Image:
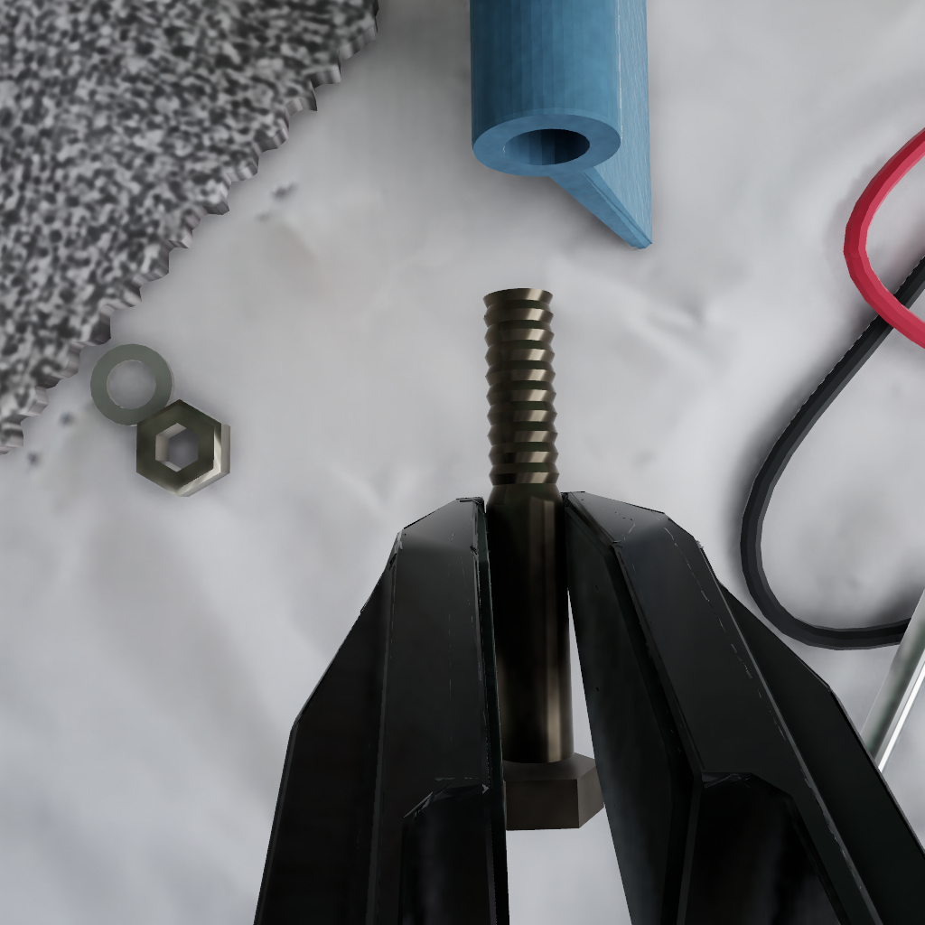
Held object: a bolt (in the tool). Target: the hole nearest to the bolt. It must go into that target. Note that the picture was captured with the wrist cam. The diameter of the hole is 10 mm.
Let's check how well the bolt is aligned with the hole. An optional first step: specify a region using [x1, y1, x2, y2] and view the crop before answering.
[170, 30, 740, 600]
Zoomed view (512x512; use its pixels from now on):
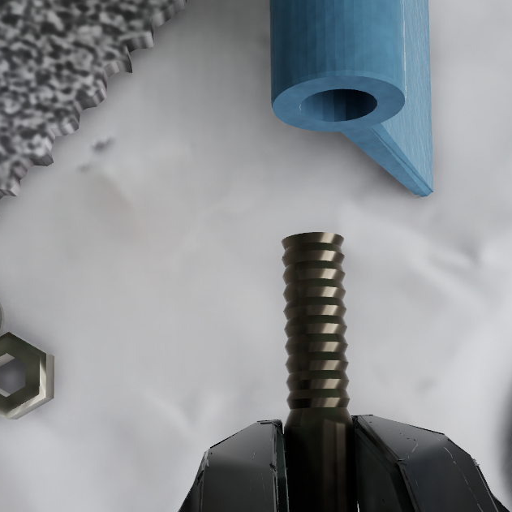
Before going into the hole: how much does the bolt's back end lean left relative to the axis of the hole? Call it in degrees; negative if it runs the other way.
-1
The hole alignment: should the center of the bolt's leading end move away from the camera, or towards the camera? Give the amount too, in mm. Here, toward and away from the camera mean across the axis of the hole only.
towards, 2.6 mm
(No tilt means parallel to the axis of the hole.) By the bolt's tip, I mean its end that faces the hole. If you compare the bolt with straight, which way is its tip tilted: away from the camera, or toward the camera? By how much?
Away from the camera, 2 degrees
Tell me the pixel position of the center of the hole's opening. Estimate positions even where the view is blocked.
(338, 106)
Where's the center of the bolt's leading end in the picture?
(312, 241)
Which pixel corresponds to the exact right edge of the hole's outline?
(377, 104)
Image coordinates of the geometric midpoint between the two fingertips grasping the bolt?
(315, 433)
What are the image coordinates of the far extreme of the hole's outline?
(337, 121)
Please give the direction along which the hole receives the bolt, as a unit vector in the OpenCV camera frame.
[-0.01, -1.00, 0.05]
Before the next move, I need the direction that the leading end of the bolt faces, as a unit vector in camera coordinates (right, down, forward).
[-0.03, -1.00, 0.08]
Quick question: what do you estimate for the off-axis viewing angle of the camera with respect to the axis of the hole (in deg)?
67°
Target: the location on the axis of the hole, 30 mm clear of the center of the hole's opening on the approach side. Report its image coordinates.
(342, 335)
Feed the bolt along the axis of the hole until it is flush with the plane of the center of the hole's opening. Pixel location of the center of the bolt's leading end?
(310, 115)
